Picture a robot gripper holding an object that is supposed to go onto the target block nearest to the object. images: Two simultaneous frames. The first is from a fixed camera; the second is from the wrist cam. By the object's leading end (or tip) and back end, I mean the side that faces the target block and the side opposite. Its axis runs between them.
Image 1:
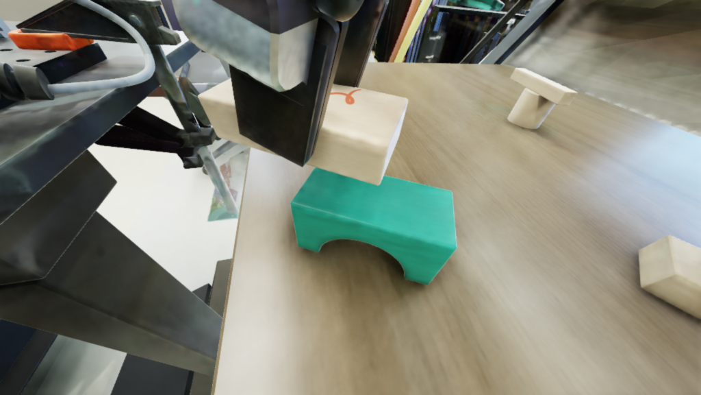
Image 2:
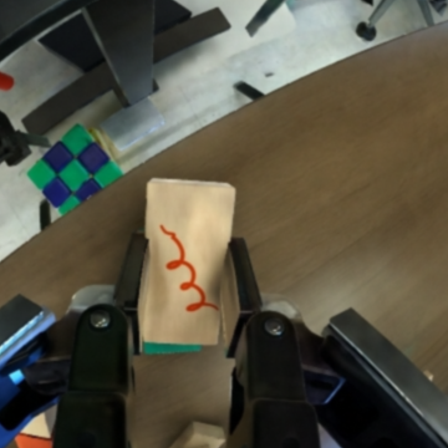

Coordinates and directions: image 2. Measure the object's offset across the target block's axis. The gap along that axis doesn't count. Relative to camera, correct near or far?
Far
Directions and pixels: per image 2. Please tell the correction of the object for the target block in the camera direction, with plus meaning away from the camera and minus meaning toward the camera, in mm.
+27.1 mm
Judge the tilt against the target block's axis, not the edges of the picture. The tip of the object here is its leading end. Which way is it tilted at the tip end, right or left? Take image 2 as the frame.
right
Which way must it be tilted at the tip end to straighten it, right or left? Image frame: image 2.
left
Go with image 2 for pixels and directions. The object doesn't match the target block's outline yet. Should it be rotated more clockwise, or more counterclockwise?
It should be rotated more counterclockwise.
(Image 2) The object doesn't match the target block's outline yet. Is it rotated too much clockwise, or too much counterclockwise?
It's rotated too much clockwise.
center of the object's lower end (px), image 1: [311, 137]
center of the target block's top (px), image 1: [376, 196]
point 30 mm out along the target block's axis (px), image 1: [392, 122]
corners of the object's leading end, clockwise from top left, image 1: [216, 138], [264, 103], [399, 137], [379, 187]
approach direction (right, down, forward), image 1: [-0.07, 0.71, 0.70]
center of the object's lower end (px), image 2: [184, 258]
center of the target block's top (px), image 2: [171, 303]
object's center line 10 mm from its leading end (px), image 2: [185, 267]
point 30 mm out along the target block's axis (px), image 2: [177, 339]
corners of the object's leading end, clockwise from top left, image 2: [150, 177], [228, 183], [213, 325], [146, 322]
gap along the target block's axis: 16.5 mm
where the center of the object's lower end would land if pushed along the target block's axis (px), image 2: [180, 245]
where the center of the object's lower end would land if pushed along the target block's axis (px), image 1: [313, 172]
